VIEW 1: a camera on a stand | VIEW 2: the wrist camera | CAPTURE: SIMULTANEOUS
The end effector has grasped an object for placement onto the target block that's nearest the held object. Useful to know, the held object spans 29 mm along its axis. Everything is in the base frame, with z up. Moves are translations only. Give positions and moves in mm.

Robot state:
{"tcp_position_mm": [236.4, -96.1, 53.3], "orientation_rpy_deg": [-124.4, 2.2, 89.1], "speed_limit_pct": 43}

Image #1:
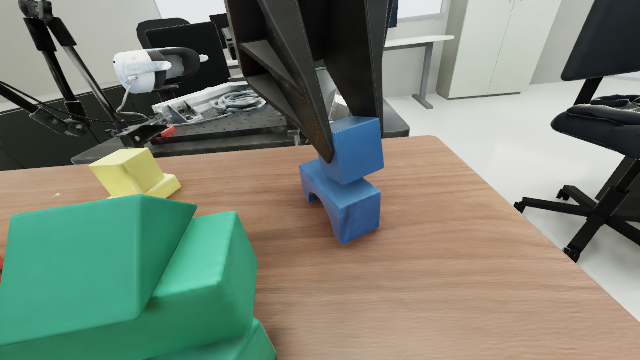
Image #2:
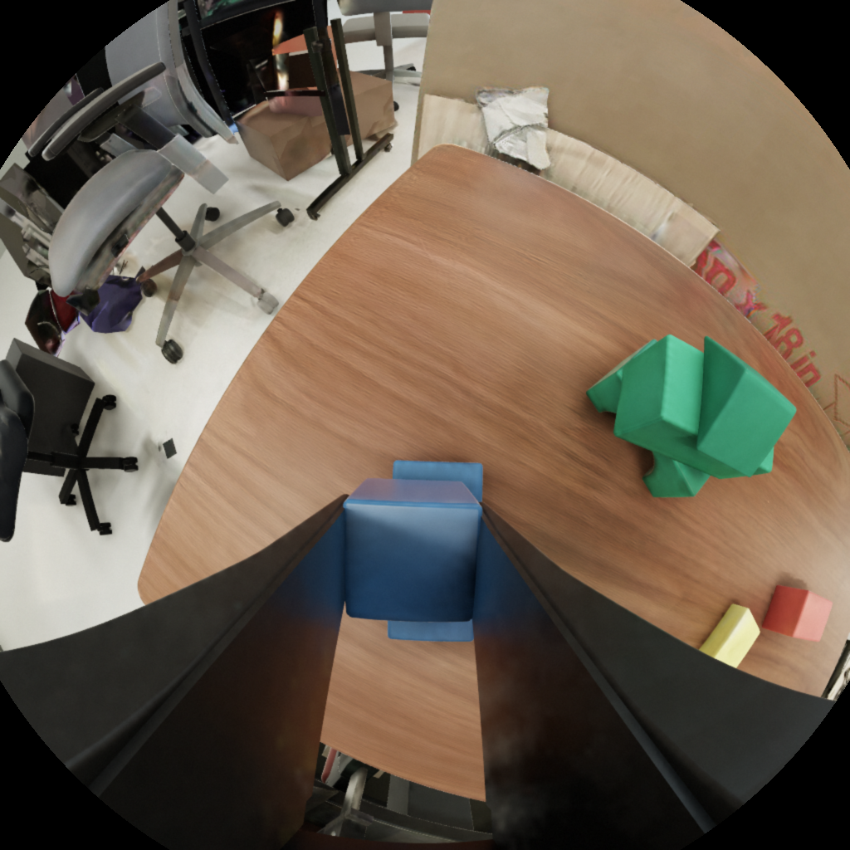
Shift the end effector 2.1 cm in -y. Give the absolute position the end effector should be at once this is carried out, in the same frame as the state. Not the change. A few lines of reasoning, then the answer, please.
Now at [236.4, -96.1, 53.3]
Move by [0.0, -21.0, 0.0]
x: 236.4 + 0.0 = 236.4
y: -96.1 - 21.0 = -117.1
z: 53.3 + 0.0 = 53.3
Answer: [236.4, -117.1, 53.3]
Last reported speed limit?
43%
